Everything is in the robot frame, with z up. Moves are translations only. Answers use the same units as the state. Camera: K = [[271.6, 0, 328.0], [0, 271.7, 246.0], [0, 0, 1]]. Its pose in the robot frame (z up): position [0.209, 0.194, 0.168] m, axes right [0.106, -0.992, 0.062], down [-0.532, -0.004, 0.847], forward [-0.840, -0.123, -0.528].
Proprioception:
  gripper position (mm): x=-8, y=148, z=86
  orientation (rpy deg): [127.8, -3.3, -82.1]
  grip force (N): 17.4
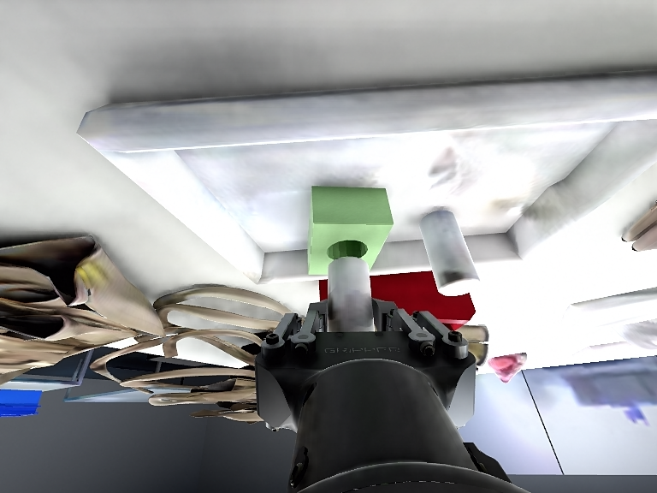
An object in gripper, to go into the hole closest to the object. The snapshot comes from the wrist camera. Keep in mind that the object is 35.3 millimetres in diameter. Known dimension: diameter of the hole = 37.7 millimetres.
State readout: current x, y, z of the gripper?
x=-8, y=148, z=86
